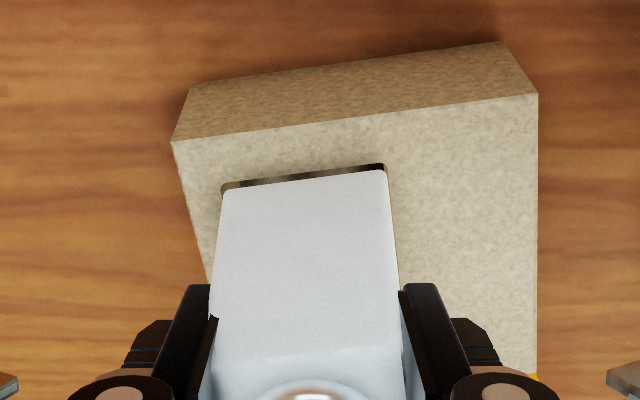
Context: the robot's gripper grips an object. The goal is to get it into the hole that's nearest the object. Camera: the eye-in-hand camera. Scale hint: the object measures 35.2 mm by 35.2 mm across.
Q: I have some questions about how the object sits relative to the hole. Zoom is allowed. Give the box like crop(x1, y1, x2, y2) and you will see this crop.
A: crop(130, 20, 510, 400)
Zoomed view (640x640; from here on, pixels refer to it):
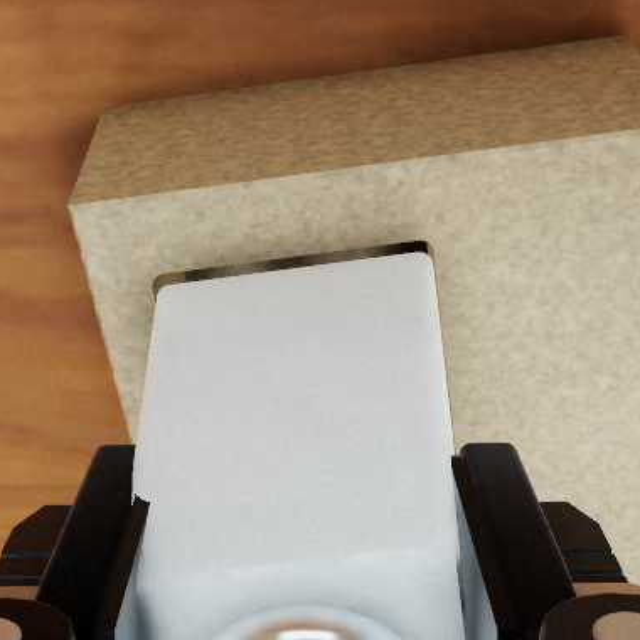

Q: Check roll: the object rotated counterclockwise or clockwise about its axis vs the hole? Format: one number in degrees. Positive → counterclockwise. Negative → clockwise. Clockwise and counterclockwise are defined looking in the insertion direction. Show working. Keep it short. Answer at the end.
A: Across its leading end, its midline runs from [181, 405] to [444, 371]
Matched to the hole, that would run from [181, 405] to [444, 371]
So it's rolled about 0°
So: 0

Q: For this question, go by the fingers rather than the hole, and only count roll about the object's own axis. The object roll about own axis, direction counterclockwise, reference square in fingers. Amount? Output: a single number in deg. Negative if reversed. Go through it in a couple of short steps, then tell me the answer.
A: Across its leading end, its midline runs from [181, 405] to [444, 371]
Square in the fingers, that would run from [179, 389] to [445, 387]
So it's rolled about 8° counterclockwise
So: 8

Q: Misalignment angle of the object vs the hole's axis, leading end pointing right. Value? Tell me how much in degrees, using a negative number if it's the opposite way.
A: 1

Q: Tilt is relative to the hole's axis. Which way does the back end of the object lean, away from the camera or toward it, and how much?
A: Toward the camera, 7 degrees.

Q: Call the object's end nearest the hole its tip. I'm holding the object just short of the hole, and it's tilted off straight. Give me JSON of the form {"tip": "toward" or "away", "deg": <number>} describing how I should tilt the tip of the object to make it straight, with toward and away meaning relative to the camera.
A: {"tip": "toward", "deg": 7}

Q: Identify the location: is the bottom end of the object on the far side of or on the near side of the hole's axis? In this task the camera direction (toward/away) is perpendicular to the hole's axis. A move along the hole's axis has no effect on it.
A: near side

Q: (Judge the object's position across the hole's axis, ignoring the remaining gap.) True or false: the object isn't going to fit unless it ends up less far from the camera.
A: False
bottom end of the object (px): [312, 388]
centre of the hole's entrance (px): [310, 375]
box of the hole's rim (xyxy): [148, 238, 457, 497]
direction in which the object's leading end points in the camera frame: [0.00, -0.39, 0.92]
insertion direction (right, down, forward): [-0.01, -0.50, 0.86]
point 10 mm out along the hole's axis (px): [310, 418]
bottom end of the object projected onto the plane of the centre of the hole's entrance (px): [311, 360]
